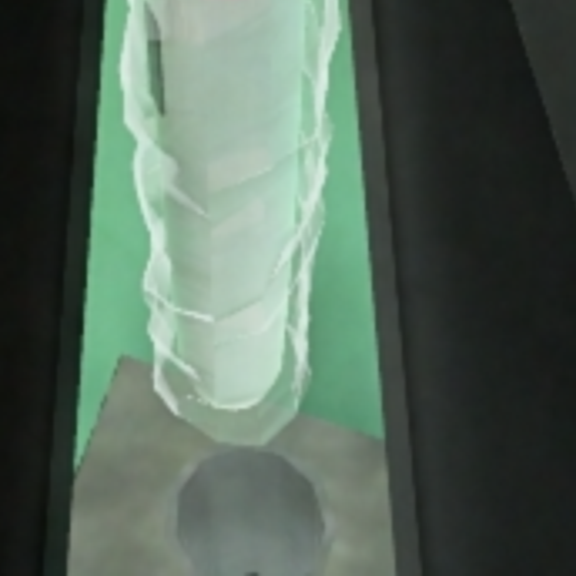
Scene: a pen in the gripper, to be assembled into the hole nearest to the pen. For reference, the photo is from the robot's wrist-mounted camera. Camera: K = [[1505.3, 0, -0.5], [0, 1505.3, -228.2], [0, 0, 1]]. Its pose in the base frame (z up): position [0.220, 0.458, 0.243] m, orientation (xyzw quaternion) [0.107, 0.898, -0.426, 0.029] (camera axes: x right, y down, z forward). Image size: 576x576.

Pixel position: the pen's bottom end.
[231, 371]
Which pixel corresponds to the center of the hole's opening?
[248, 519]
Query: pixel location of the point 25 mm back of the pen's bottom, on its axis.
[230, 268]
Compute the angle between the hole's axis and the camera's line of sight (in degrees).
23
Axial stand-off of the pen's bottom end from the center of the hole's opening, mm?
32 mm
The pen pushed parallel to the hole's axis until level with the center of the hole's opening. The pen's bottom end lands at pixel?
[243, 504]
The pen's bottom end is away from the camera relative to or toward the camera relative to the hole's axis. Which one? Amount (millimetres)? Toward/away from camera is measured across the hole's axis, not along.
2 mm away
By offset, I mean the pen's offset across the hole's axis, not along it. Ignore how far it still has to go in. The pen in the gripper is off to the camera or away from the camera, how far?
Away from the camera, 2 mm.
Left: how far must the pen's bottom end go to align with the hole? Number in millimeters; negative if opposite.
0
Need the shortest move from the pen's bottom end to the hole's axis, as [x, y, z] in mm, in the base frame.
[-0.1, 1.8, 0.0]
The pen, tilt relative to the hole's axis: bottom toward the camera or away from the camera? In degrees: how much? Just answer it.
7° away
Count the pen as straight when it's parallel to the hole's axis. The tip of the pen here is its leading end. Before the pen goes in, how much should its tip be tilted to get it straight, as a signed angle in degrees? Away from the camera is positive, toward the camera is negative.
-7°
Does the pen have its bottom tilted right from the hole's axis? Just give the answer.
no
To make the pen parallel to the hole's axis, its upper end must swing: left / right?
left
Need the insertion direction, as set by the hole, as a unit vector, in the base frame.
[0.00, 0.00, -1.00]
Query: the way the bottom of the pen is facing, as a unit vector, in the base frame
[0.01, -0.12, -0.99]
